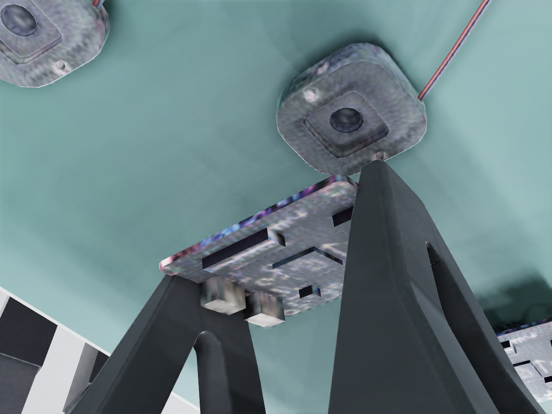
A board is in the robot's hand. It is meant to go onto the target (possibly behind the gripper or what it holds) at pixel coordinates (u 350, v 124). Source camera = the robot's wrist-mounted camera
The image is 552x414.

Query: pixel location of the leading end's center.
(308, 251)
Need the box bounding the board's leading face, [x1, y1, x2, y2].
[155, 167, 449, 307]
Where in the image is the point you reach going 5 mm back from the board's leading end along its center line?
(312, 277)
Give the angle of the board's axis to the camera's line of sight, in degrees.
65°
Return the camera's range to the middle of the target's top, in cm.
12.1 cm
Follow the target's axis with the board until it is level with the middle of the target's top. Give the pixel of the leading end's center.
(313, 163)
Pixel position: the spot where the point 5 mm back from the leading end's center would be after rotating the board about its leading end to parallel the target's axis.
(307, 274)
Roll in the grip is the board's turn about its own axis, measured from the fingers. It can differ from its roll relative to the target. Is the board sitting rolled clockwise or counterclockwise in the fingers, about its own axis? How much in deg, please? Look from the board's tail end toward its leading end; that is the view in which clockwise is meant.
Counterclockwise, 1°
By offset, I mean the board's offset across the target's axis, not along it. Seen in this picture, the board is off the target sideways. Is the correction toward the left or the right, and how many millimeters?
Toward the right, 7.2 mm
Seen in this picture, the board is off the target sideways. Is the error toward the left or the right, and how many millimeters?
Toward the left, 7.2 mm
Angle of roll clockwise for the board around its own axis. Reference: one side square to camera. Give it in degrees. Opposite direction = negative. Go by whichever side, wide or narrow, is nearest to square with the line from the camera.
-31
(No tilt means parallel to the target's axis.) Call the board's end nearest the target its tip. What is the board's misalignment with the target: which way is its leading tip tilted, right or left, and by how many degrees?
Left, 11 degrees
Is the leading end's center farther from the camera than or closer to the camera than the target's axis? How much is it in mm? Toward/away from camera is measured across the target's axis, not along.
Farther, 10.4 mm
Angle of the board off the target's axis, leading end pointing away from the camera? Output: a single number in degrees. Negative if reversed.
-14
